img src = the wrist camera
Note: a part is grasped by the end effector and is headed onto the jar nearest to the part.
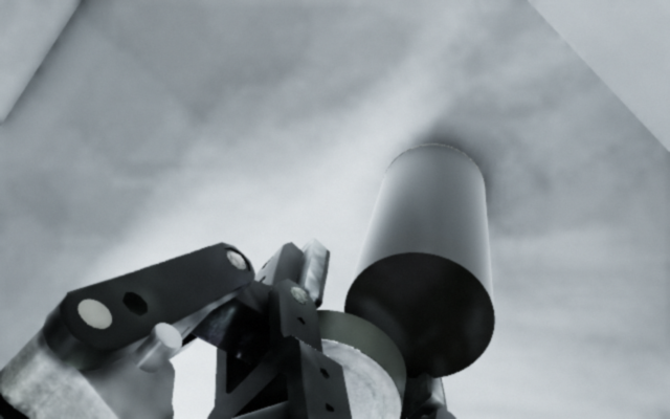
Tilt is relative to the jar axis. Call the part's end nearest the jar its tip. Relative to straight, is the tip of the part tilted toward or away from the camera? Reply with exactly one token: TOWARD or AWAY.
TOWARD

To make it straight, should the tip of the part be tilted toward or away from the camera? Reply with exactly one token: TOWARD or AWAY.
AWAY

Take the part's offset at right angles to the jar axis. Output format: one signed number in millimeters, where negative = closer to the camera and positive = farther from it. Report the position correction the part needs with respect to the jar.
-20.2

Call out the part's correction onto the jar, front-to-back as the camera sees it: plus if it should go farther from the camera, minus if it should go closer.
-20.2 mm
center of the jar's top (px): (417, 318)
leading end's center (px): (334, 367)
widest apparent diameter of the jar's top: 151 px
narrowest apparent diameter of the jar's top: 124 px
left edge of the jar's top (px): (344, 302)
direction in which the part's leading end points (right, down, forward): [0.20, -0.48, 0.85]
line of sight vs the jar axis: 34.4°
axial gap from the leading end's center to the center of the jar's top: 3.0 mm
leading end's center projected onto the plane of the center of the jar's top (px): (336, 360)
